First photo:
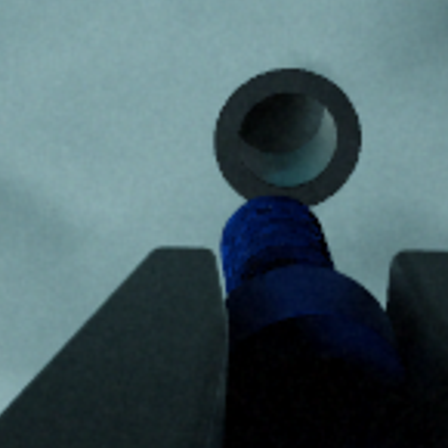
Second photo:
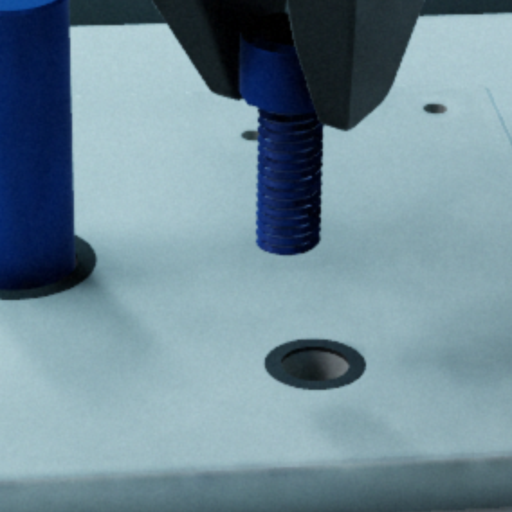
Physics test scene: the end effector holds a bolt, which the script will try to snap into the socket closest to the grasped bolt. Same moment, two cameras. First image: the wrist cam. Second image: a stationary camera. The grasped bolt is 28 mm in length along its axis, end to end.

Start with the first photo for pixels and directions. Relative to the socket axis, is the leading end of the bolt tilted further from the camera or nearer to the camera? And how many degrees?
0 degrees

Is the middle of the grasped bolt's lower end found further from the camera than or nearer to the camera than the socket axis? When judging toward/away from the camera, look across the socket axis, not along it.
Further

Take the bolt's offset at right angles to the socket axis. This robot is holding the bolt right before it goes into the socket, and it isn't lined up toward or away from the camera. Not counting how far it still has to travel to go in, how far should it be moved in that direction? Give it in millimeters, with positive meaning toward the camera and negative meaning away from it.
+1.5 mm

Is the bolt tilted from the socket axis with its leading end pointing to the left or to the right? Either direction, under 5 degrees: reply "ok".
ok

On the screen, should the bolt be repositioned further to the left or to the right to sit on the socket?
It should be repositioned further to the right.
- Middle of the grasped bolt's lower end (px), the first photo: (271, 241)
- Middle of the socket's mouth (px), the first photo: (287, 140)
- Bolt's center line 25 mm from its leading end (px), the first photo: (306, 385)
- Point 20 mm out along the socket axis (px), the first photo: (313, 219)
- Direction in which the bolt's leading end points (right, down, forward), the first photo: [-0.02, -0.21, 0.98]
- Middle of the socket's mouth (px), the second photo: (315, 363)
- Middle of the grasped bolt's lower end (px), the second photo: (288, 240)
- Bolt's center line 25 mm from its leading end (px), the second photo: (292, 58)
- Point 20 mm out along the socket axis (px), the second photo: (319, 226)
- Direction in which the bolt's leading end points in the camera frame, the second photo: [-0.02, 0.87, 0.49]
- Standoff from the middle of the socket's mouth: 18.2 mm
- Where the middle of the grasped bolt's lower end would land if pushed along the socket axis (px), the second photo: (285, 365)
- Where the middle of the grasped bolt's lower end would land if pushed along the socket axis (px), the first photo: (253, 167)

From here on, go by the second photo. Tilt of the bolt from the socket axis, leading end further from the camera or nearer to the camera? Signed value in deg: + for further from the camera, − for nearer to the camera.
0

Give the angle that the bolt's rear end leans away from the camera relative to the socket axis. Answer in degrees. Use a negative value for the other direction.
0
